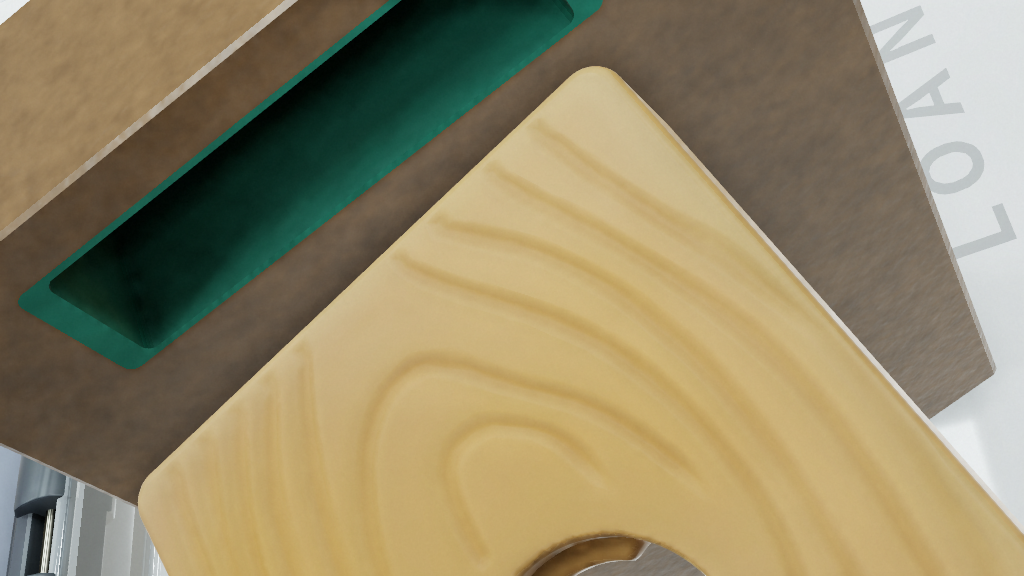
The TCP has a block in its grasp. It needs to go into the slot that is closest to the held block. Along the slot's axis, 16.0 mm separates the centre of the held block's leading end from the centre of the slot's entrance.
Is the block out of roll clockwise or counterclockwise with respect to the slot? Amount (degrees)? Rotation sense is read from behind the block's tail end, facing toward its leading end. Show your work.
Across its leading end, its midline runs from (175, 496) to (622, 78)
Matched to the slot, that would run from (150, 492) to (635, 95)
So it's rolled about 7° counterclockwise
=> Counterclockwise, 7 degrees

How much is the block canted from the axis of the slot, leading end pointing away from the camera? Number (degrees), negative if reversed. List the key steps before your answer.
Leading end at (386, 299)
10 mm back along its center line: (469, 424)
If it were straight, that would be at (444, 416)
The difference has a component of 23.0 px away from the camera
At about 10.25 px/mm, that's 23.0 / 10.25 = 2.2 mm
Its tail end leans asin(2.2 / 10) = 13° that way, so its leading end points towards the camera
=> -13

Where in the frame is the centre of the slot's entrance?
(315, 149)

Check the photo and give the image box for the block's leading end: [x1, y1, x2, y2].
[123, 47, 649, 500]

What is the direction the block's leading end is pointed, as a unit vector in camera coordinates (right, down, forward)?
[-0.53, -0.72, 0.44]

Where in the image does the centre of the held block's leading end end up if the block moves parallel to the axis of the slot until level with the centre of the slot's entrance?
(312, 149)
